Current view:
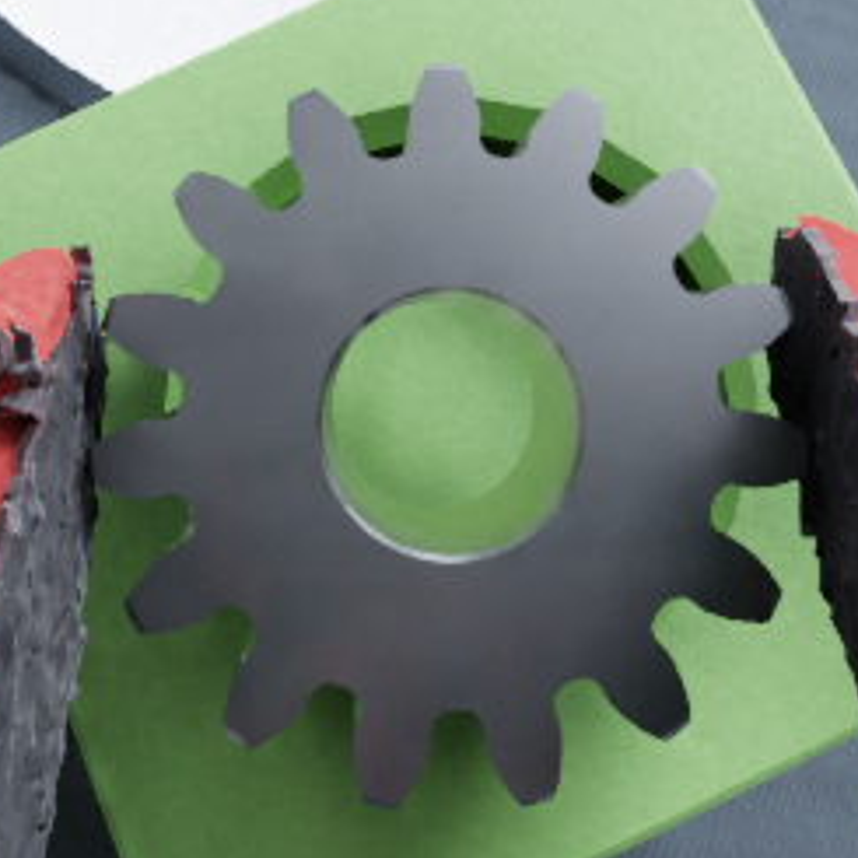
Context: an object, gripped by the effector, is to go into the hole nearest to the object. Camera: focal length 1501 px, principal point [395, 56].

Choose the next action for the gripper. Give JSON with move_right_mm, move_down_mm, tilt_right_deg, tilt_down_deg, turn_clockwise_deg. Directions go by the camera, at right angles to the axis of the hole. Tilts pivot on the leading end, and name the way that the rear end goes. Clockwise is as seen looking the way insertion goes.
{"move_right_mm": 1.6, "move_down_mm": -1.8, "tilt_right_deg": -5, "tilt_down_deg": -4, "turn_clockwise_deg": 0}
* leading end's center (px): [433, 403]
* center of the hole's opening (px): [457, 383]
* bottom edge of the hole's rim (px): [460, 702]
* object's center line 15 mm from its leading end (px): [442, 413]
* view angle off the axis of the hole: 3°
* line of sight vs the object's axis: 3°
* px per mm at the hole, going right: 12.5
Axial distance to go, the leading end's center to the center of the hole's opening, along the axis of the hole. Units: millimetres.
Hard to tell from nearly end-on: about 0 to 12 mm. A side view would help.
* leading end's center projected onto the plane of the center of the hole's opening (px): [437, 406]
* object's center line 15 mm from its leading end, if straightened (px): [422, 396]
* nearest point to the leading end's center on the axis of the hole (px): [454, 379]
